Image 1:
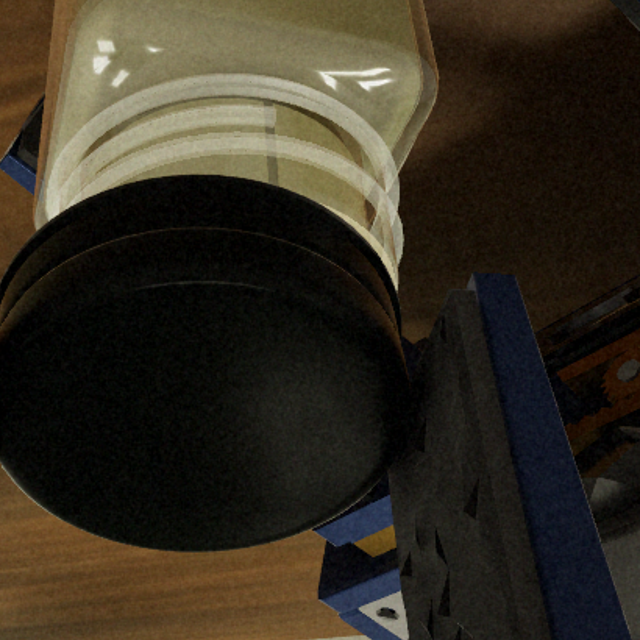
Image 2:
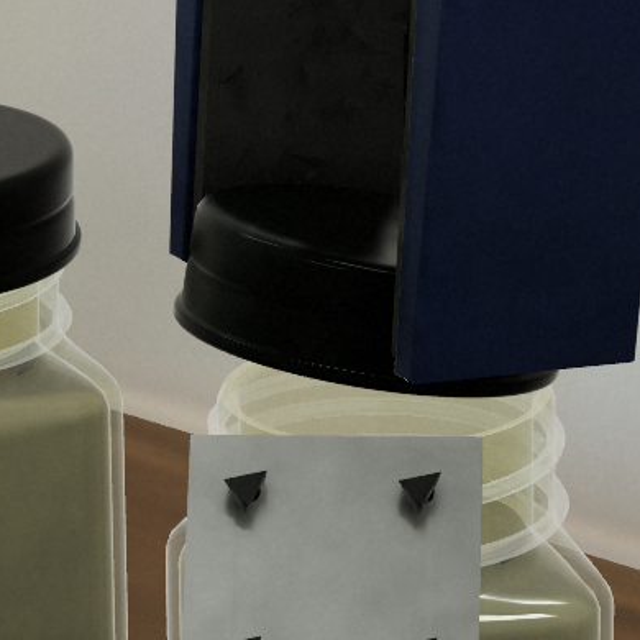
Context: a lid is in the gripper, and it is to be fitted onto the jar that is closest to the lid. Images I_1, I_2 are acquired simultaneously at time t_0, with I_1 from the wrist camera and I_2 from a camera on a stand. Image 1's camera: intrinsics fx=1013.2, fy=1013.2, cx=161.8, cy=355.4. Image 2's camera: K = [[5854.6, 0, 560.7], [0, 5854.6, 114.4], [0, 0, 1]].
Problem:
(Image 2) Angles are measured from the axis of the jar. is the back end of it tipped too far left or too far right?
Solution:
right

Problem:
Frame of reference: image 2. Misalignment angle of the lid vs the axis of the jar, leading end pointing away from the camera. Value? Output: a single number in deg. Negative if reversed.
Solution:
-6.5

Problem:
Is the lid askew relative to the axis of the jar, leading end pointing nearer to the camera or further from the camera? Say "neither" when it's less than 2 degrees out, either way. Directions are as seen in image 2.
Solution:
nearer

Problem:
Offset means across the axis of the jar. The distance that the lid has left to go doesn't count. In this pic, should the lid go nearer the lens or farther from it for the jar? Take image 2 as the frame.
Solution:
Nearer
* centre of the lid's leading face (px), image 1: [194, 341]
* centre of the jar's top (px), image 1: [224, 305]
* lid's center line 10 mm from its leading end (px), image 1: [195, 413]
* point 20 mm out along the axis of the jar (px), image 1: [230, 477]
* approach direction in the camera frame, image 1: [0.01, -0.83, 0.56]
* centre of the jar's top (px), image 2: [386, 389]
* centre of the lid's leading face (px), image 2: [365, 344]
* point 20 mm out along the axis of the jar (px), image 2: [384, 210]
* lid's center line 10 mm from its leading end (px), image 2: [380, 253]
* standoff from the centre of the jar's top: 4.3 mm
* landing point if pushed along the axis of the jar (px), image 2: [365, 382]
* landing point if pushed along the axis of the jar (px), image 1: [194, 307]

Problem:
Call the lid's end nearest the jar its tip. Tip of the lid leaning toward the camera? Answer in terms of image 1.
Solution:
No

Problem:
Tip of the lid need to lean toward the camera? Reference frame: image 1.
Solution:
Yes
